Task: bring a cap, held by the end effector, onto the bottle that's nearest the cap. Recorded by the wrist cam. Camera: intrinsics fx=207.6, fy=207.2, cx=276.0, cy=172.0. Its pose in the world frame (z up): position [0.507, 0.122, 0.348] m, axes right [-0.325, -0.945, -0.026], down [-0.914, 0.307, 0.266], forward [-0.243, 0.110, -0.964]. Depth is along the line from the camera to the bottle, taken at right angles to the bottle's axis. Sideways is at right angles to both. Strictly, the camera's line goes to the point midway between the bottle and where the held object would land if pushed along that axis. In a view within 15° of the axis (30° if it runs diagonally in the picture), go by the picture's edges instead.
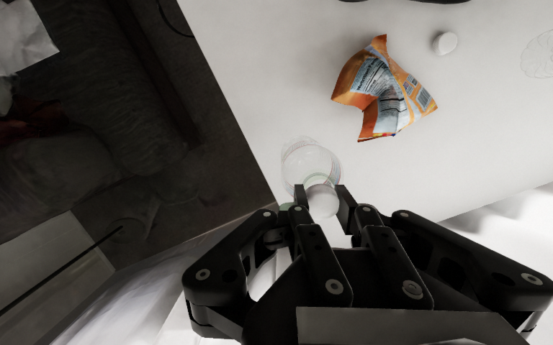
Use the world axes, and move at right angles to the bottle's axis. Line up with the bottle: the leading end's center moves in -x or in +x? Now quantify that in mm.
2 mm +x

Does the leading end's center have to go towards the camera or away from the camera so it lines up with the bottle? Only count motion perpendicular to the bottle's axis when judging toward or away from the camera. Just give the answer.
towards

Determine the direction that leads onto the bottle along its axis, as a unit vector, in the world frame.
[0.00, 0.00, -1.00]

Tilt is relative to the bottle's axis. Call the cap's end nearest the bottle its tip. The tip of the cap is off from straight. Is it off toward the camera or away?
toward

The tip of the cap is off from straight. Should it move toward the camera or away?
away

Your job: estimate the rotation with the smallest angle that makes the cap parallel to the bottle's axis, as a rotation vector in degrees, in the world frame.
[4, 14, 0]

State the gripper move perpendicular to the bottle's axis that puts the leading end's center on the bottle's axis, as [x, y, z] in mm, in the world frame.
[2.0, -2.1, 0.0]

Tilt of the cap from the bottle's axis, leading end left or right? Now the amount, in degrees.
5.8° right
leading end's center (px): (319, 198)
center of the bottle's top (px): (318, 189)
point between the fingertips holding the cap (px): (317, 194)
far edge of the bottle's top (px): (324, 203)
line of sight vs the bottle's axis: 22.1°
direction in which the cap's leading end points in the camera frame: [0.01, -0.50, 0.86]
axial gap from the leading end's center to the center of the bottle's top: 14 mm
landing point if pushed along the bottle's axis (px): (316, 191)
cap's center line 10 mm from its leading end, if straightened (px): (321, 203)
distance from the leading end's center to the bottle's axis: 3 mm
